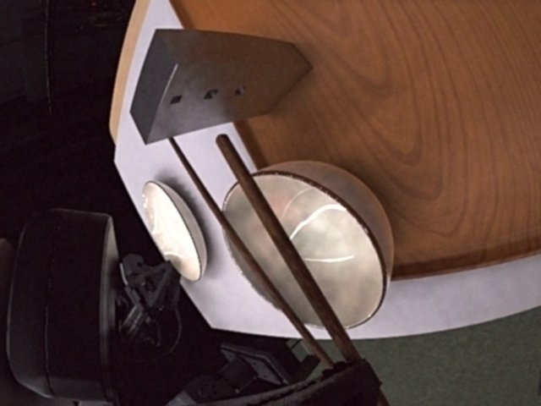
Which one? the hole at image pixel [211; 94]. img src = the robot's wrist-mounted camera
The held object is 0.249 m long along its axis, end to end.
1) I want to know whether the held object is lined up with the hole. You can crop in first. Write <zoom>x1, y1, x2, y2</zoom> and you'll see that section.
<zoom>110, 70, 260, 220</zoom>
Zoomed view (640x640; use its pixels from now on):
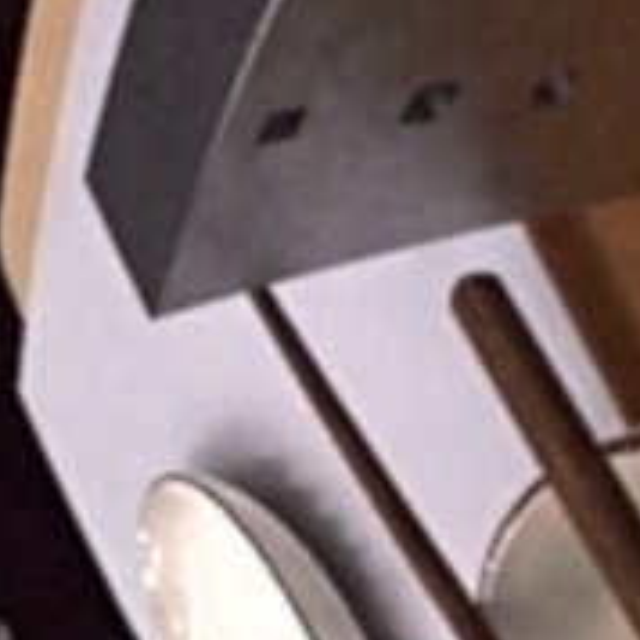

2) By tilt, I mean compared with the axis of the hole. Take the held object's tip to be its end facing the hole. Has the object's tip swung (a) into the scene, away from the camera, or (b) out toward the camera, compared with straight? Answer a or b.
a

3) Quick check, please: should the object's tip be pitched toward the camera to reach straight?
Yes

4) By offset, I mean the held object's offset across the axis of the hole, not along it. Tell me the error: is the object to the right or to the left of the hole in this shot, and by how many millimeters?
To the left, 7.5 millimeters

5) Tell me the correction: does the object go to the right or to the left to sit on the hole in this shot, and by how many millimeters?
To the right, 7.5 millimeters

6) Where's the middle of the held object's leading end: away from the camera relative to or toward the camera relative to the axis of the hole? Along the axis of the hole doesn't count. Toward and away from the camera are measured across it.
Away
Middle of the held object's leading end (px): (471, 287)
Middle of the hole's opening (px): (430, 103)
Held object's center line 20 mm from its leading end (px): (546, 415)
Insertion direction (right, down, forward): [-0.54, -0.84, 0.02]
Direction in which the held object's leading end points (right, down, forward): [-0.50, -0.82, 0.29]
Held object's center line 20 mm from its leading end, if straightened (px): (558, 426)
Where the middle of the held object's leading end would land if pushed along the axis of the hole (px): (387, 151)
